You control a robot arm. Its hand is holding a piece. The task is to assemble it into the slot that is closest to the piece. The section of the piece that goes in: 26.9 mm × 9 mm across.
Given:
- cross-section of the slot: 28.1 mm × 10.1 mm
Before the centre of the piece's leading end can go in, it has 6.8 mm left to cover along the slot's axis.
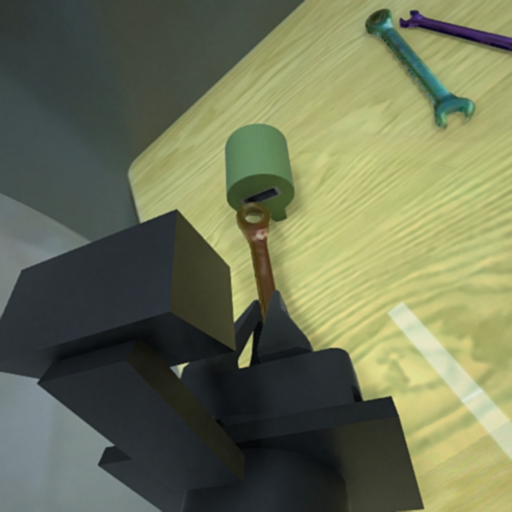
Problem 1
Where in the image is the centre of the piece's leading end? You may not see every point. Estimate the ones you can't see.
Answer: x=251, y=205
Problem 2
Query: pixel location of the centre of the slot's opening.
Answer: x=260, y=197
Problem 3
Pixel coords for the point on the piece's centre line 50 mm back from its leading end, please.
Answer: x=260, y=258
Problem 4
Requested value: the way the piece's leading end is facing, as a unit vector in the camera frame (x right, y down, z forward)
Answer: [-0.15, -0.86, 0.49]
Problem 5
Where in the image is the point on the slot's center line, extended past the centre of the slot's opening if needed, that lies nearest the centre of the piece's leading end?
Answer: x=261, y=203
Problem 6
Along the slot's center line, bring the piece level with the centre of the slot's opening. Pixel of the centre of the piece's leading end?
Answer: x=250, y=198
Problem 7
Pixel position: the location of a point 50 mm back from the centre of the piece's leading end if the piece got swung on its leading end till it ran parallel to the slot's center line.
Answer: x=255, y=260
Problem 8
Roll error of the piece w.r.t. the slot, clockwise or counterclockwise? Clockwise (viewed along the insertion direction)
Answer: clockwise
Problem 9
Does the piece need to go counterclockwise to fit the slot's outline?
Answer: Yes
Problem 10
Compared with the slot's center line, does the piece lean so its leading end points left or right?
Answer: left
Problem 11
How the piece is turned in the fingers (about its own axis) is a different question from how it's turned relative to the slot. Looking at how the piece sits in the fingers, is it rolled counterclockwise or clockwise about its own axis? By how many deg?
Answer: clockwise, 22.8°
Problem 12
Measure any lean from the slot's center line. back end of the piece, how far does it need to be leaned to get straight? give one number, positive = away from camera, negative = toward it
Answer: +3.5°
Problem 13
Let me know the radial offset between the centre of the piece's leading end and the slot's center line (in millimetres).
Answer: 8.5 mm
